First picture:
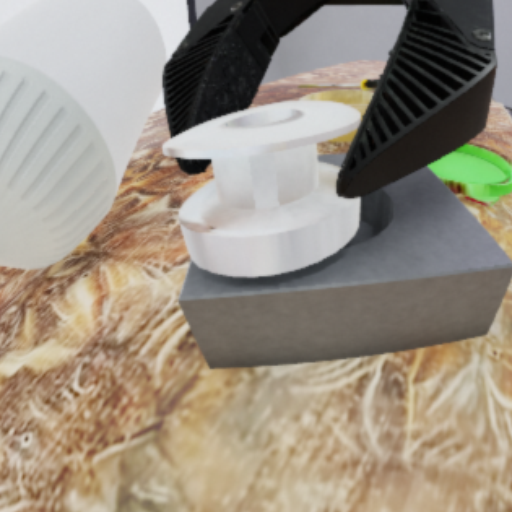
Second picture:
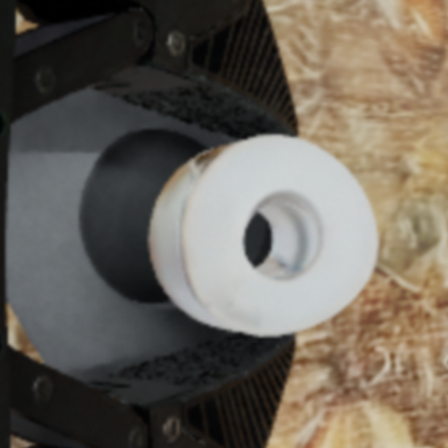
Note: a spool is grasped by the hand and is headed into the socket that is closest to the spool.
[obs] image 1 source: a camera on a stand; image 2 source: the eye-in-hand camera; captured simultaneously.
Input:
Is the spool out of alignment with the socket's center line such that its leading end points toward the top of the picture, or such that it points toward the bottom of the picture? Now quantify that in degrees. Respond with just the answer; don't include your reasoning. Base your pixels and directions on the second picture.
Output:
0.3° down

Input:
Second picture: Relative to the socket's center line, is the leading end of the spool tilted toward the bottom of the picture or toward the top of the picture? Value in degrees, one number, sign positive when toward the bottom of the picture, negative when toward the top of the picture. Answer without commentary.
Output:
0.3

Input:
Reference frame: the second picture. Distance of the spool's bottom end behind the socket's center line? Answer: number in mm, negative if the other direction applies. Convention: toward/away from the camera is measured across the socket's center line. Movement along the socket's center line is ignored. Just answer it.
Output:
18.4

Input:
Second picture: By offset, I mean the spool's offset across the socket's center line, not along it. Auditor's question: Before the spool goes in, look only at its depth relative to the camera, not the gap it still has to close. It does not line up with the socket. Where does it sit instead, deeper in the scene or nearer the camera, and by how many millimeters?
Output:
Deeper in the scene, 18.4 mm
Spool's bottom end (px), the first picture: (269, 218)
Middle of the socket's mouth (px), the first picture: (315, 206)
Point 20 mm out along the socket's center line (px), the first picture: (312, 150)
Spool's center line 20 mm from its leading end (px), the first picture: (262, 156)
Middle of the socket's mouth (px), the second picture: (176, 217)
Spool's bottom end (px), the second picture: (242, 240)
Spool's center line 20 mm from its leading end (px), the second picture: (268, 240)
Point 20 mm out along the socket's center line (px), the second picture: (196, 216)
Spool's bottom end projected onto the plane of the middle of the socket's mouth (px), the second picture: (237, 240)
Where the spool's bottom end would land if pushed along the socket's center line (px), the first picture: (271, 230)
